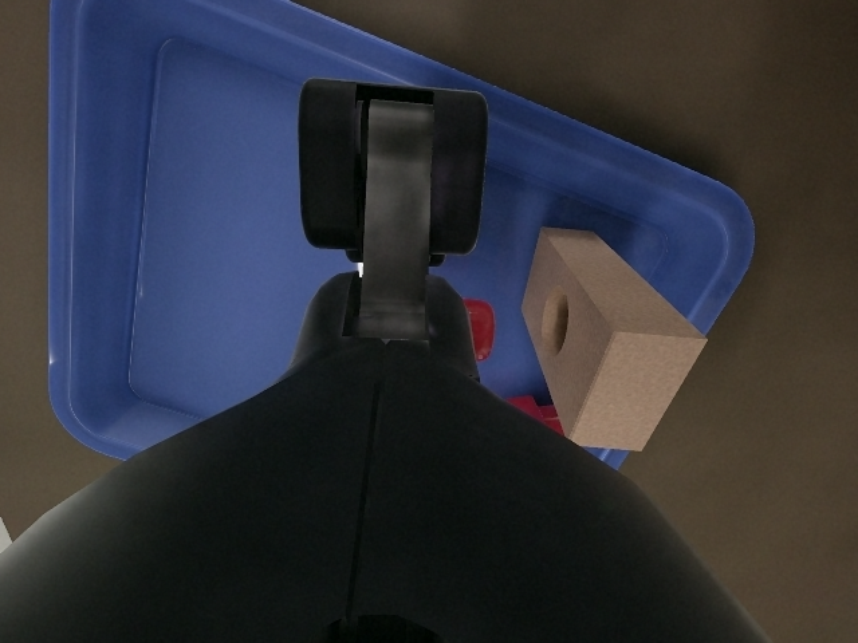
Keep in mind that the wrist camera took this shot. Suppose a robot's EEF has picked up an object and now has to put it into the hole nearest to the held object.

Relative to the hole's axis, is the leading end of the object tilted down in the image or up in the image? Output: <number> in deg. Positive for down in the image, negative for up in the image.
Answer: -1
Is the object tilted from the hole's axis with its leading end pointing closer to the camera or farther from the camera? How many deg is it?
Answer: 1° farther
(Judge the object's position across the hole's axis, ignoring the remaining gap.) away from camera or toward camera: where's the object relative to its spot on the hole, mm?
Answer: toward camera, 3.8 mm
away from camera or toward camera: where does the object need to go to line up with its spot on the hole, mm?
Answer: away from camera, 3.8 mm
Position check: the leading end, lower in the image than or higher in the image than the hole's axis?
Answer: Lower
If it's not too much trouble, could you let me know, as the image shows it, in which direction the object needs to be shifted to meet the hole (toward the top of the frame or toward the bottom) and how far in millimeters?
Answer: Toward the top of the frame, 6.7 mm
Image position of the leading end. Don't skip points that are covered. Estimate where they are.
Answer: (490, 331)
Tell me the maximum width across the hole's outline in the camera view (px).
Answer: 72
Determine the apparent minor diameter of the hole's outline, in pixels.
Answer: 25
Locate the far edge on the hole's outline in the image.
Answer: (542, 321)
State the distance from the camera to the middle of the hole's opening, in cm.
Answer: 16.9 cm
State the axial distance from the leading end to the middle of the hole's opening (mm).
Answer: 28.1
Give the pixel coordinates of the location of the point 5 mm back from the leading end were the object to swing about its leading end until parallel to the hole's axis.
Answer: (479, 330)
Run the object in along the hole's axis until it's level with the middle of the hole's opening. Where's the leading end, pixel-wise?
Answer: (555, 337)
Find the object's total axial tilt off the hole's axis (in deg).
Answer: 2
